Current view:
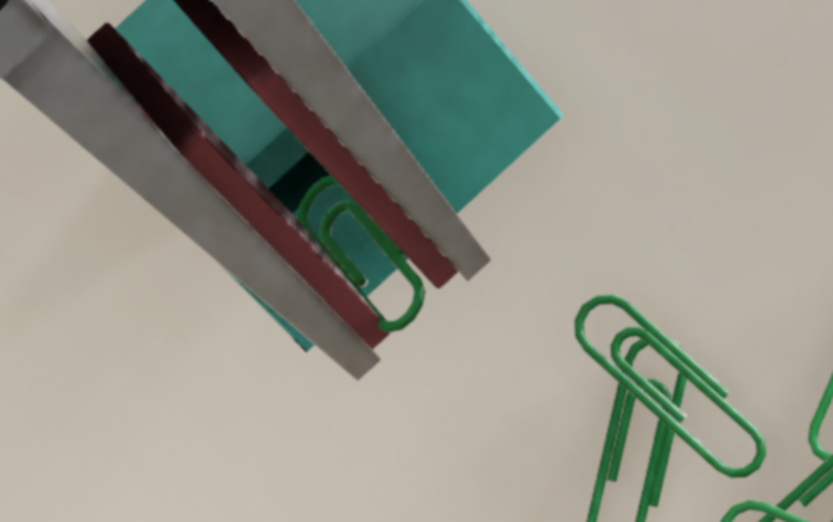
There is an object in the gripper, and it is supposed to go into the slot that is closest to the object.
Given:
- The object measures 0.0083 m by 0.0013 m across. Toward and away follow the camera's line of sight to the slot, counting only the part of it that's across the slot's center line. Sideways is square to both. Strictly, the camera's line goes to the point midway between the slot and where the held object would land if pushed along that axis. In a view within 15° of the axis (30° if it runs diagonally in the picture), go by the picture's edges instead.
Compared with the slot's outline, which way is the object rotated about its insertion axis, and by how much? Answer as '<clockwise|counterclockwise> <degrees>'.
counterclockwise 10

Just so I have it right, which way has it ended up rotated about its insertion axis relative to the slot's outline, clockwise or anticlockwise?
Anticlockwise

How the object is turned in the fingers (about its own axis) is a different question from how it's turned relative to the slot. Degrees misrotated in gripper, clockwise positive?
-10°

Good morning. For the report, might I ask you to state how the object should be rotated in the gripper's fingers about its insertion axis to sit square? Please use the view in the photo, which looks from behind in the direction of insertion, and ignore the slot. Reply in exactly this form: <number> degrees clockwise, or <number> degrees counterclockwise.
10 degrees clockwise

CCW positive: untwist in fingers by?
-10°

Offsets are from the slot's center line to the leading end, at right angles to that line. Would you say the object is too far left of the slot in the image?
No

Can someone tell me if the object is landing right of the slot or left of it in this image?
It's landing right of it.

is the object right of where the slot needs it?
yes

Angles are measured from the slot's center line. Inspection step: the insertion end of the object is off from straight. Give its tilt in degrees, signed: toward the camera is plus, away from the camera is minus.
-2°
